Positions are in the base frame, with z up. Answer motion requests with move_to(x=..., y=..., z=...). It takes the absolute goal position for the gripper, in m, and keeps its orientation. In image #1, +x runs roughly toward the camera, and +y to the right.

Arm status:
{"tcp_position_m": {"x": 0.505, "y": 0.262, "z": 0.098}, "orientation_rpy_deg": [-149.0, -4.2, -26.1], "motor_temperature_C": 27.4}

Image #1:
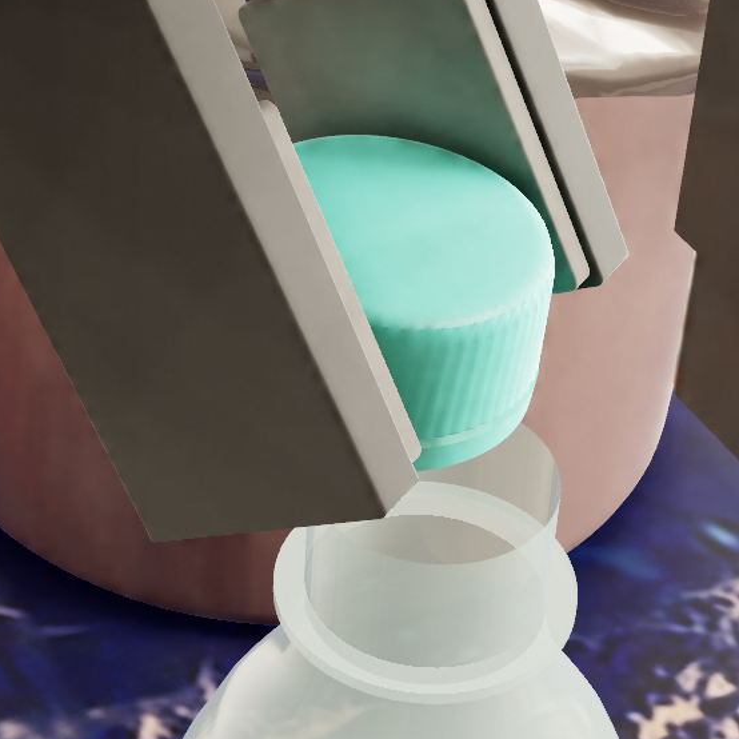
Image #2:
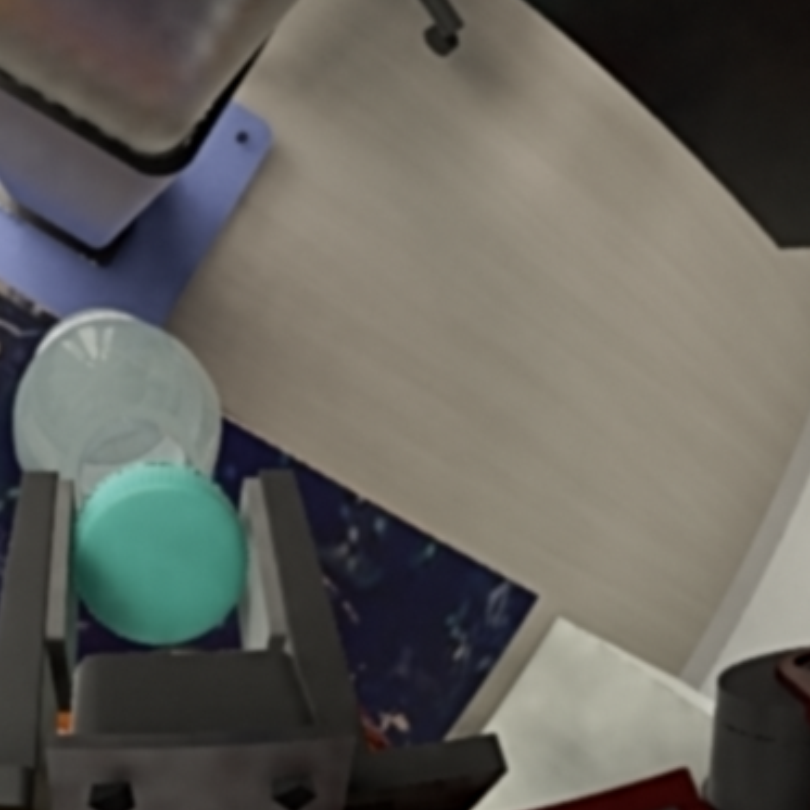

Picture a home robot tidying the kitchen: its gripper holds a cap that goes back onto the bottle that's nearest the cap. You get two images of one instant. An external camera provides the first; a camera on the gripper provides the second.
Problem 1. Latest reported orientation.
[-149.0, -4.2, -26.1]
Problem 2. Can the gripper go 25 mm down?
move_to(x=0.505, y=0.262, z=0.073)
